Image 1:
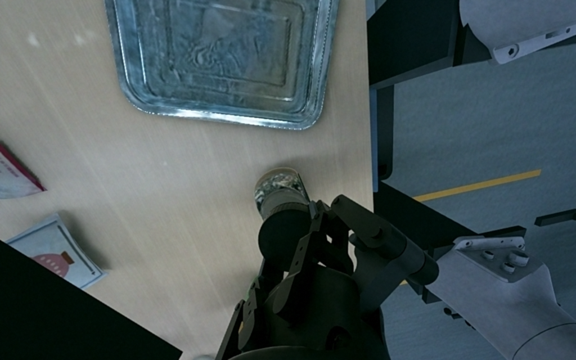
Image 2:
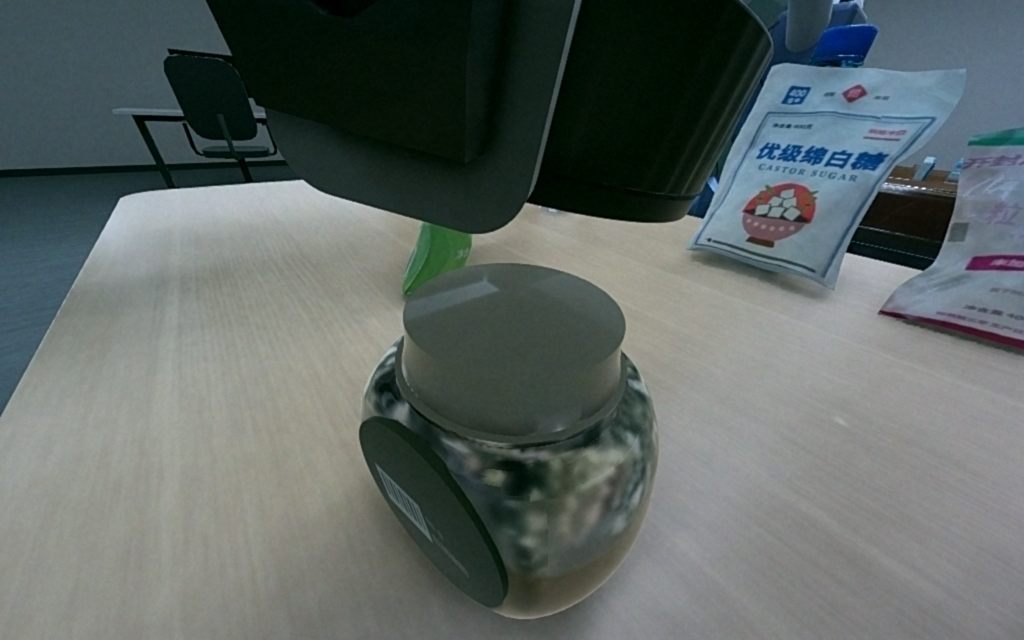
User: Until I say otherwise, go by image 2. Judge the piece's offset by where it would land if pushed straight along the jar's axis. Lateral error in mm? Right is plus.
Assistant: -2.4 mm
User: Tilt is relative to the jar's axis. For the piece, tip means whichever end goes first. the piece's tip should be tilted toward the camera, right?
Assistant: yes
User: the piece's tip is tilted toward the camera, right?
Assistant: no
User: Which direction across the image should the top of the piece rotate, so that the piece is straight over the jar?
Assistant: Left
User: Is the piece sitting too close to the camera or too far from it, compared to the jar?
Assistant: Too close
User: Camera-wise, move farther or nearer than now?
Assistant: Farther
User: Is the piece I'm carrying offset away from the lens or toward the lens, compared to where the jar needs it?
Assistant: It's offset toward the lens.
